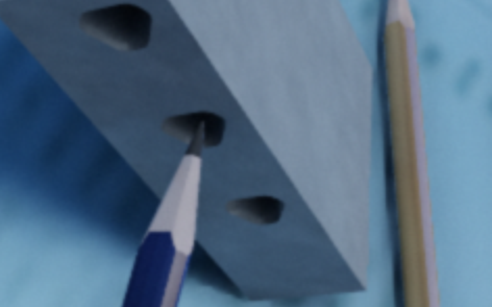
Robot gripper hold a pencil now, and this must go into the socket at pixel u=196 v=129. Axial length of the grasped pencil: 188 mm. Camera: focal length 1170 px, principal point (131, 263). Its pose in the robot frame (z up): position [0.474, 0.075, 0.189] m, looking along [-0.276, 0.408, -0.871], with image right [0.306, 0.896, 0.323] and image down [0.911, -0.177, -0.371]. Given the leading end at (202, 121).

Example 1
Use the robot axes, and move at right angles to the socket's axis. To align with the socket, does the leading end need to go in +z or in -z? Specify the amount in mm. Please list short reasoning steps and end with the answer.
Move right ≈ -0.8 mm, along [0.40, 0.85, 0.33]
Move away from the camera ≈ 8.9 mm, along [0.14, 0.29, -0.95]
z: -0.8 × 0.33 + 8.9 × -0.95 = -8.7 mm
Answer: -z, 8.7 mm
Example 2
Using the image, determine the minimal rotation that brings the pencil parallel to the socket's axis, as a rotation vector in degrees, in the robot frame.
[-1, -3, 8]
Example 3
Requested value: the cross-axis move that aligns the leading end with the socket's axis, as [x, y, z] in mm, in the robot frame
[0.9, 1.9, -8.7]
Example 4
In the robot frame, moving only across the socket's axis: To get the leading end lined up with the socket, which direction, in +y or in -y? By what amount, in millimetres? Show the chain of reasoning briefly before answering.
Move right ≈ -0.8 mm, along [0.40, 0.85, 0.33]
Move away from the camera ≈ 8.9 mm, along [0.14, 0.29, -0.95]
y: -0.8 × 0.85 + 8.9 × 0.29 = 1.9 mm
Answer: +y, 1.9 mm
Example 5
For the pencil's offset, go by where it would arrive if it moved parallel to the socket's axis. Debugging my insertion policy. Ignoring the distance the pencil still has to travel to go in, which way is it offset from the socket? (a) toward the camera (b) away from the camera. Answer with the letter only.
a
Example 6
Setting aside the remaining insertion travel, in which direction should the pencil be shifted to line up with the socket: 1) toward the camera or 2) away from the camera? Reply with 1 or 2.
2
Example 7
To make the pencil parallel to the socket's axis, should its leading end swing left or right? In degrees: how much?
Left, 8°
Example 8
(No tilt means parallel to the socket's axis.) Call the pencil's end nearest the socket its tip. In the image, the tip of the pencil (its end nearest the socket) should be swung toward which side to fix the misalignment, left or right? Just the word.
left
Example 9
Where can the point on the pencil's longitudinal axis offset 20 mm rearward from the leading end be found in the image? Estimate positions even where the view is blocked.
(167, 253)
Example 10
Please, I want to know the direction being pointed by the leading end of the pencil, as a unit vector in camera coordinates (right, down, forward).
[0.25, -0.88, 0.40]
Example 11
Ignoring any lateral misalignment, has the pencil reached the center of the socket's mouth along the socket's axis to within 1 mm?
No
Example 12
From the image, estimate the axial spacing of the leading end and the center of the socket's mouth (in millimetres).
4.3 mm
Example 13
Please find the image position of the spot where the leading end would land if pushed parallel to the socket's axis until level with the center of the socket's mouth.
(205, 95)
